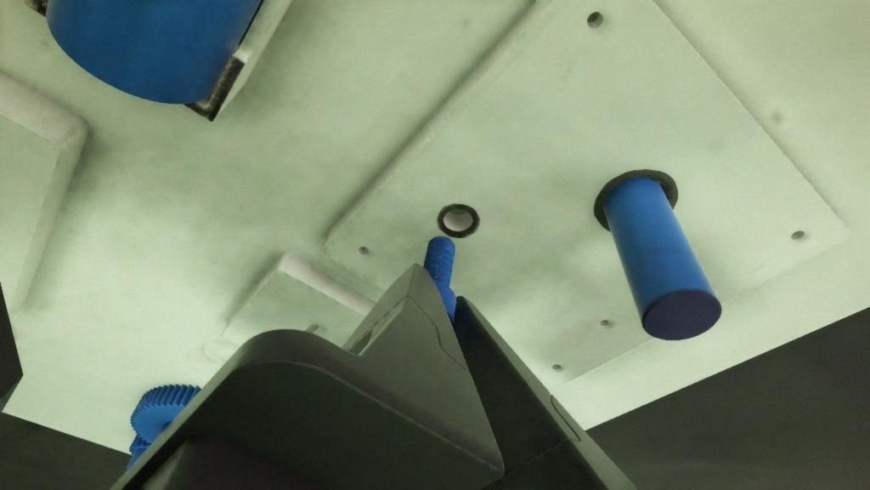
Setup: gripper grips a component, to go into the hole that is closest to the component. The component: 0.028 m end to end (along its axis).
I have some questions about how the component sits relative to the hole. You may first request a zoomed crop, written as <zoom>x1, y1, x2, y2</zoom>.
<zoom>380, 210, 500, 330</zoom>
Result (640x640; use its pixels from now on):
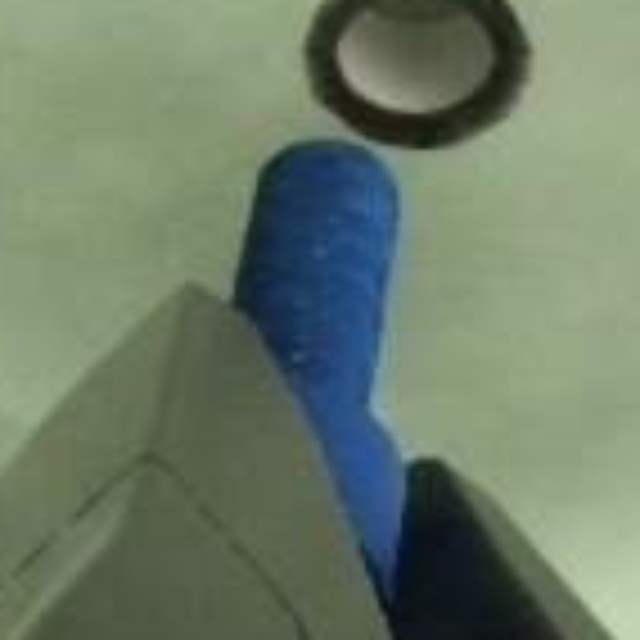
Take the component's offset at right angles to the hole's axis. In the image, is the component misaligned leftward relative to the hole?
Yes
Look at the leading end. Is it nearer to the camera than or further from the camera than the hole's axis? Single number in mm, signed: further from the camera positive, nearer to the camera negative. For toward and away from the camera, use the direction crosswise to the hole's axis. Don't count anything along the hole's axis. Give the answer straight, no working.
3.4
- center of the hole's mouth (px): [415, 59]
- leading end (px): [328, 195]
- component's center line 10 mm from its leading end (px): [304, 321]
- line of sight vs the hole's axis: 39°
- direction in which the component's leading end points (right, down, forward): [0.13, -0.64, 0.76]
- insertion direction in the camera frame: [0.06, -0.66, 0.75]
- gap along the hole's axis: 7.8 mm
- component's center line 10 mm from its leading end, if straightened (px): [319, 326]
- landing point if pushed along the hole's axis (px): [335, 102]
